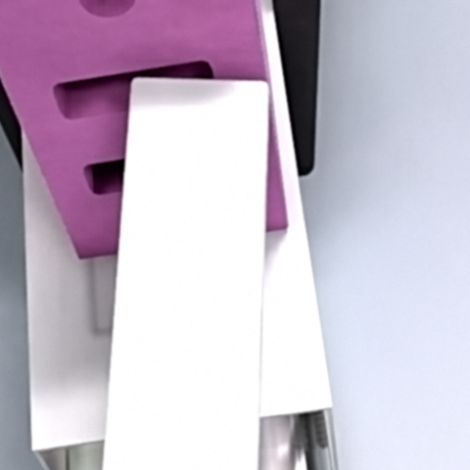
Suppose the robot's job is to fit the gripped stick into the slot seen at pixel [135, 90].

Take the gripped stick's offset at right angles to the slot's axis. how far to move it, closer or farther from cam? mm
farther, 4 mm

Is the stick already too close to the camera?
Yes

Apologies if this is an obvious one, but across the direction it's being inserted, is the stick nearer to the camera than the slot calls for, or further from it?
nearer

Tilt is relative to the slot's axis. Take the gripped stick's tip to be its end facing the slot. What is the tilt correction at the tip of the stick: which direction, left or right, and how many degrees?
Left, 7°

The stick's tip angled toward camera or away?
toward

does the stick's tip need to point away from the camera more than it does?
yes

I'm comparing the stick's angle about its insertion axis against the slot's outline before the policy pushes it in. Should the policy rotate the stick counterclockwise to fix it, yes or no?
Yes.

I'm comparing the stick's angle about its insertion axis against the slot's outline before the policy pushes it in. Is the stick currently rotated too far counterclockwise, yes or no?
No.

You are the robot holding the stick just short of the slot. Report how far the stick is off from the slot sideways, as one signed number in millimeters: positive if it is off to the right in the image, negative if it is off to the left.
+8 mm

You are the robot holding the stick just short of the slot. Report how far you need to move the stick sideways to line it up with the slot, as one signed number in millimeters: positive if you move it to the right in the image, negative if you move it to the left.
-8 mm

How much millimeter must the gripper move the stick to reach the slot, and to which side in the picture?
8 mm to the left
